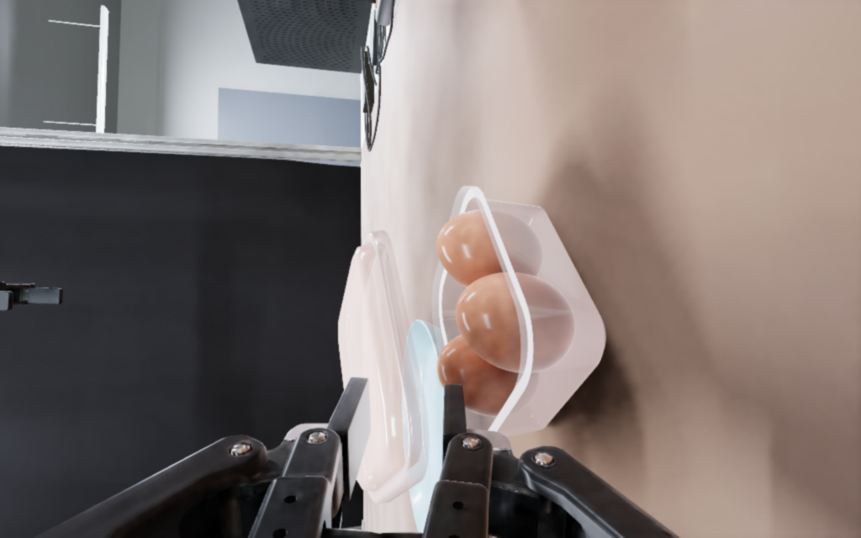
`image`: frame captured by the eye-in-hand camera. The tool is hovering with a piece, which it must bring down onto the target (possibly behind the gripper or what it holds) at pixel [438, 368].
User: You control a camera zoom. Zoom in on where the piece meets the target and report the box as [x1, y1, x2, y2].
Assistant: [210, 118, 630, 538]
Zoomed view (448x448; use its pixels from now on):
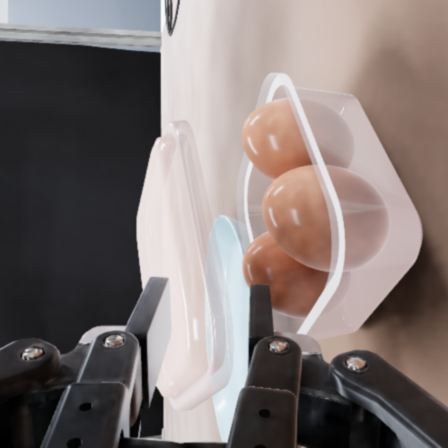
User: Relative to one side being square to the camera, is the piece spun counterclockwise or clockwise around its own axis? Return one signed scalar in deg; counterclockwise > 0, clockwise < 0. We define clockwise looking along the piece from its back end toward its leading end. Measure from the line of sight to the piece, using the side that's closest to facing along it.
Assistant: +20
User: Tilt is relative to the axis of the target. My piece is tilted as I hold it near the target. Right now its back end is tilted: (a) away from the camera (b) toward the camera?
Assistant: b
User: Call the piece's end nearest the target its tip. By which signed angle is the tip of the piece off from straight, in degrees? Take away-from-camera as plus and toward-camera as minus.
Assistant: +6°
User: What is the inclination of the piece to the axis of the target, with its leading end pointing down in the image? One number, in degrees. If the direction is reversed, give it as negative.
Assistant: -3
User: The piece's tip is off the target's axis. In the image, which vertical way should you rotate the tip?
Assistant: Down
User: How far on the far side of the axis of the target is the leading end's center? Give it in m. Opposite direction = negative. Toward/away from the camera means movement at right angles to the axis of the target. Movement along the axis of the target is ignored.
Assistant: 0.0000
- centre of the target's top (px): [244, 267]
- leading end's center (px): [183, 266]
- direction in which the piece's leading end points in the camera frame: [0.94, -0.03, 0.34]
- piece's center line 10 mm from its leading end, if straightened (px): [160, 268]
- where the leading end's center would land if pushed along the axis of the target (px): [243, 263]
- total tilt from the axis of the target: 7°
